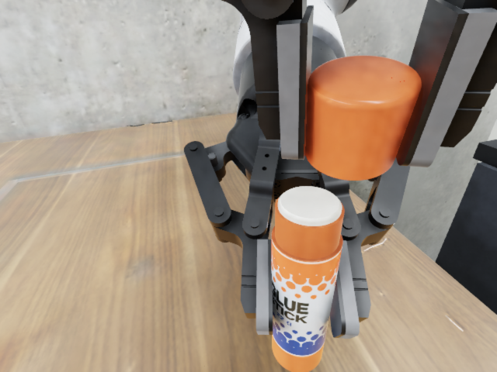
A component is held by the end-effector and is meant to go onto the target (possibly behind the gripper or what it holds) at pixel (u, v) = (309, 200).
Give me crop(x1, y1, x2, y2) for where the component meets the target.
crop(230, 0, 470, 240)
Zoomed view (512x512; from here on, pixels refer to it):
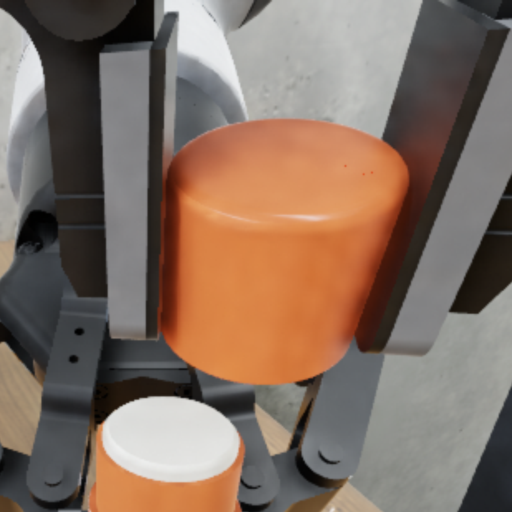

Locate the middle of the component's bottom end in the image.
(251, 320)

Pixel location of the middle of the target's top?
(169, 427)

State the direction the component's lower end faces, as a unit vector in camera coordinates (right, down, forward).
[0.12, 0.68, 0.73]

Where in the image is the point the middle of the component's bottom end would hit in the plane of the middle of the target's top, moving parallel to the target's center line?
(235, 427)

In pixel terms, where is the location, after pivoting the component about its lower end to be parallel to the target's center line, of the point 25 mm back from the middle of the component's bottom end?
(278, 139)

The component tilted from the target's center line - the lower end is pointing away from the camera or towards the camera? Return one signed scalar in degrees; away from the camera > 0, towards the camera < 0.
17

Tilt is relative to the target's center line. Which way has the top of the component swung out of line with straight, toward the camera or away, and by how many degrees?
Toward the camera, 17°

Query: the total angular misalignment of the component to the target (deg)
17°
